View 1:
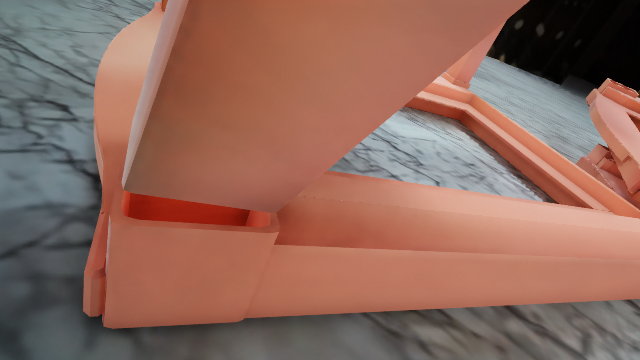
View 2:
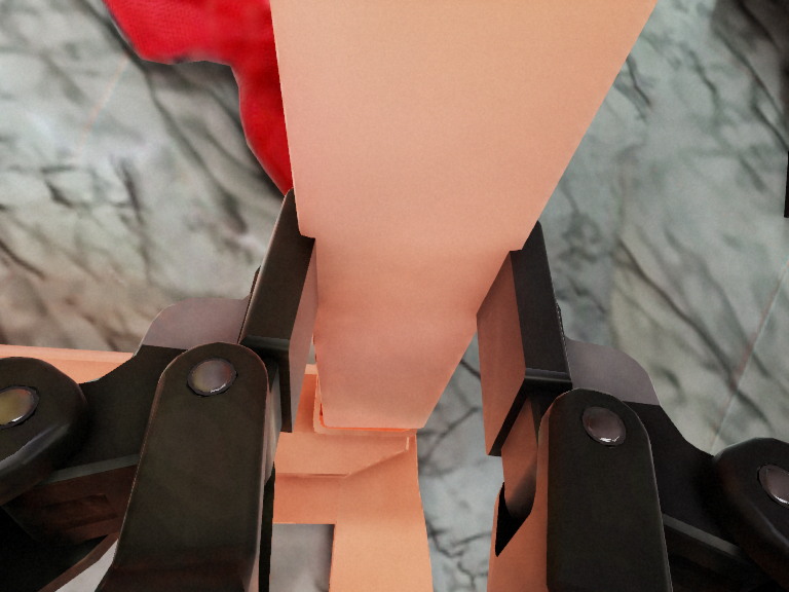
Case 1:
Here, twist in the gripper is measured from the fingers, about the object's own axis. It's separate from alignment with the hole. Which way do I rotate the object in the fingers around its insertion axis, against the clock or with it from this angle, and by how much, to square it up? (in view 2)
With the clock, 5.6°
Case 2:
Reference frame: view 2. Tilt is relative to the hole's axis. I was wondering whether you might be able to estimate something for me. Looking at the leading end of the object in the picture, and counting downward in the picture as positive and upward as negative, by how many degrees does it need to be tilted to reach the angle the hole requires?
-25.3°
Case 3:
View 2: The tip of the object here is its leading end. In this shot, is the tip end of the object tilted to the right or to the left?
It's tilted to the right.
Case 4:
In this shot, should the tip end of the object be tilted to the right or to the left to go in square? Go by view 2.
It should be tilted to the left.
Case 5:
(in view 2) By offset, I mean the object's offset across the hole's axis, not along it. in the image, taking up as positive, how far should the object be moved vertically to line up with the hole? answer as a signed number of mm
-3.3 mm
